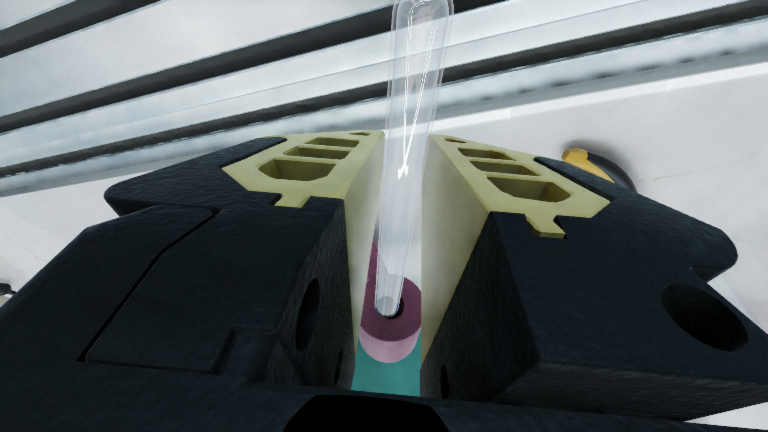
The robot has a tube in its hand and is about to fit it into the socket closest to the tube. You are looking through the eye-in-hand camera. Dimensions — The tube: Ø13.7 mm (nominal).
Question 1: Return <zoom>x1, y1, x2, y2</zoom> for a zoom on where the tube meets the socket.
<zoom>320, 250, 420, 350</zoom>
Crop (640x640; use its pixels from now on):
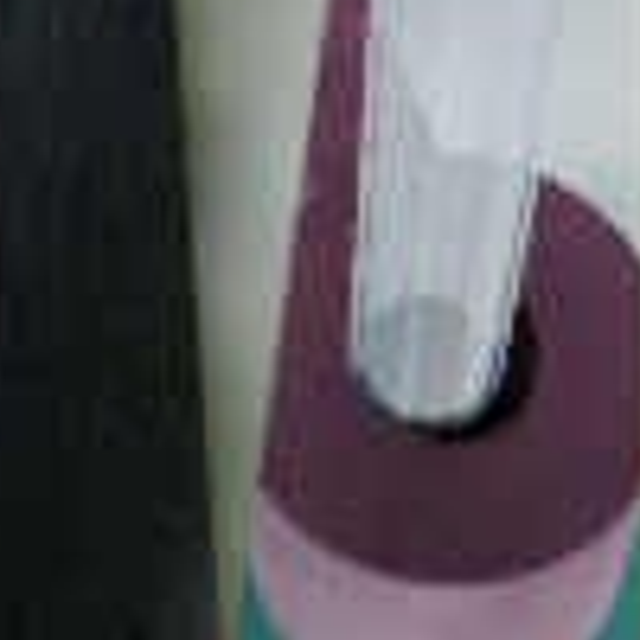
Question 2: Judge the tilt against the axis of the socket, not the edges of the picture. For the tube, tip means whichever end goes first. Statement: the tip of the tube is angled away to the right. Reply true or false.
false
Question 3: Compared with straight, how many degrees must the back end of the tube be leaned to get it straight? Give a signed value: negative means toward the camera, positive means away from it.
-2°
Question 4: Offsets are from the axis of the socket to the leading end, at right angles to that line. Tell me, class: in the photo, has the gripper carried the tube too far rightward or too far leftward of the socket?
It has carried it too far leftward.
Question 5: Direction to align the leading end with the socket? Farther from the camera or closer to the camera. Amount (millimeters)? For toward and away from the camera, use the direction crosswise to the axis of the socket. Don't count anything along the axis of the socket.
1.5 mm farther
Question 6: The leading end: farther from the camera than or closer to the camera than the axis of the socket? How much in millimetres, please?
1.5 mm closer
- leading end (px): (426, 356)
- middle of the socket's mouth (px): (450, 351)
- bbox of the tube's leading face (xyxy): [350, 286, 502, 430]
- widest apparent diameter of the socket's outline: 180 px
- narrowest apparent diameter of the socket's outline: 172 px
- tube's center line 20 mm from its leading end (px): (439, 248)
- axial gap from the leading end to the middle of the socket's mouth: 2.0 mm
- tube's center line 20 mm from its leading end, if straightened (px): (432, 256)
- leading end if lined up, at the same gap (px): (451, 342)
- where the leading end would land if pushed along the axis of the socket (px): (425, 365)
